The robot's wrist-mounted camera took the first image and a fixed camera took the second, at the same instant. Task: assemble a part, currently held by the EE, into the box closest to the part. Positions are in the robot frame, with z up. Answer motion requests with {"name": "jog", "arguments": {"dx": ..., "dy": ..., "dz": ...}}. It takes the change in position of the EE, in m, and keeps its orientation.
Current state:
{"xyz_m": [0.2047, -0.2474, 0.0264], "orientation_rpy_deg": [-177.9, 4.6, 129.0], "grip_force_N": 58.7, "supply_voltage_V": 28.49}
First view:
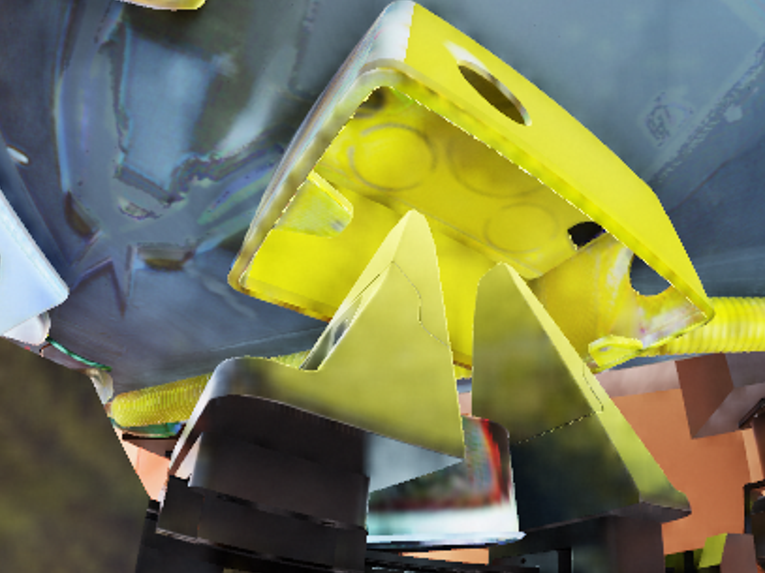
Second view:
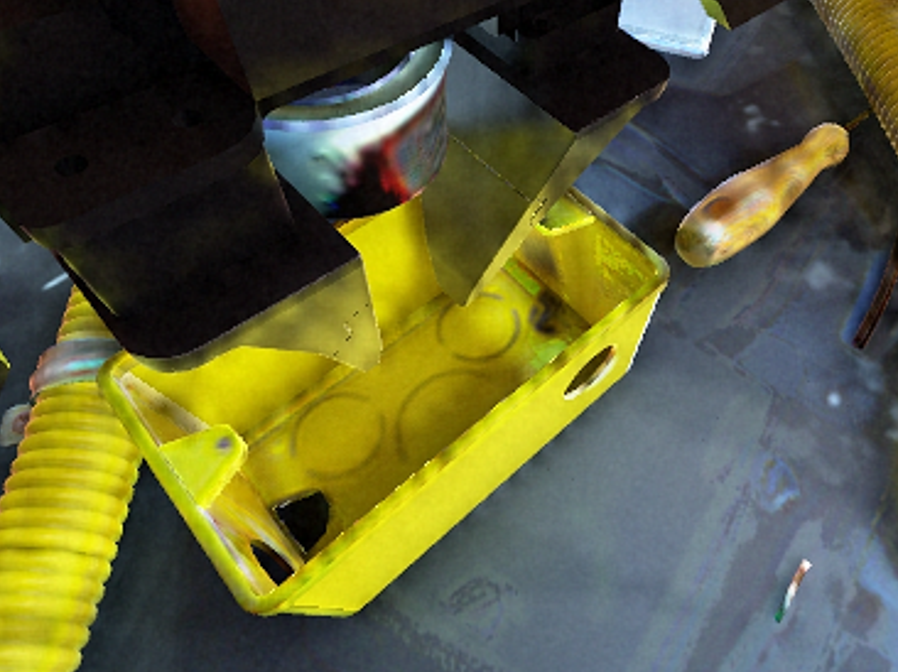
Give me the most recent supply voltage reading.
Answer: 28.49 V

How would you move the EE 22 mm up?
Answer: {"name": "jog", "arguments": {"dx": 0.0000, "dy": 0.0000, "dz": 0.0220}}
